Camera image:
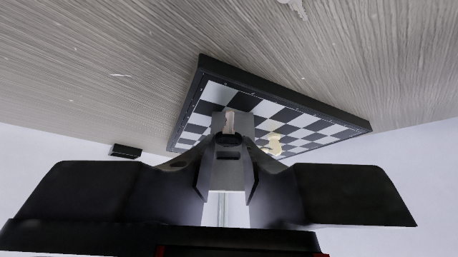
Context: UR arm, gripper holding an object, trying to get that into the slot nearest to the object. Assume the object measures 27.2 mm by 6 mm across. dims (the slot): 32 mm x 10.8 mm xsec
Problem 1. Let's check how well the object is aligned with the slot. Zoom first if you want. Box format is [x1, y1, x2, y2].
[180, 80, 280, 180]
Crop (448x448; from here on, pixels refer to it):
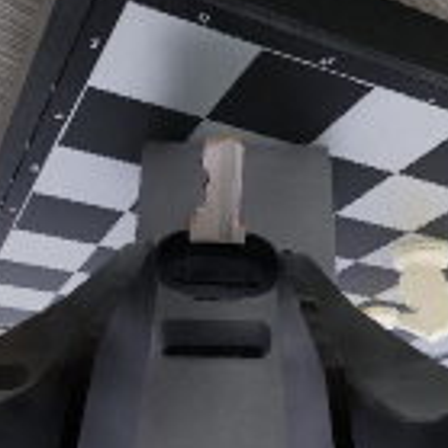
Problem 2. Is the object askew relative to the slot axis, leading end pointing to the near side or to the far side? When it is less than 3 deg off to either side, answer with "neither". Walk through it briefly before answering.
If it were straight, the object would be seen about 20° from end-on
It's seen about 21° from end-on
Its tail end leans 21 - 20 = 1° to the far side, so its leading end points to the near side
So: neither
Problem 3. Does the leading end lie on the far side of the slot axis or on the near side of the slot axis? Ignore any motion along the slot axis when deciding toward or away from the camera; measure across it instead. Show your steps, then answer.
Leading end at (216, 290), slot at (213, 338)
Gap along the axis ≈ 33.3 mm
Pushed straight in, it lands at (215, 331)
Its miss has a component of 6.7 px to the far side
Scale that way ≈ 3.54 px/mm
Offset = 6.7 / 3.54 = 1.9 mm
So: Far side
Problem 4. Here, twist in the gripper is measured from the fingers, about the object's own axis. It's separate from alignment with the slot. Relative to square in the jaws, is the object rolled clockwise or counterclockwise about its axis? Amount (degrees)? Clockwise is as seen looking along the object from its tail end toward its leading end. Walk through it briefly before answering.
Across its leading end, its midline runs from (180, 288) to (252, 292)
Square in the fingers, that would run from (180, 289) to (252, 291)
So it's rolled about 2° clockwise
So: Clockwise, 2 deg
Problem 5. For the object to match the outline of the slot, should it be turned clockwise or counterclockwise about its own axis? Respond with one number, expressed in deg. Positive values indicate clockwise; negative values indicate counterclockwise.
-2
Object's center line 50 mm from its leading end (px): (218, 182)
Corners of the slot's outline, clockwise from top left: (155, 317), (271, 320), (272, 358), (153, 356)
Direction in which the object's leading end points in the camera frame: [-0.01, 0.46, 0.89]
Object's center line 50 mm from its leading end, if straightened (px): (218, 189)
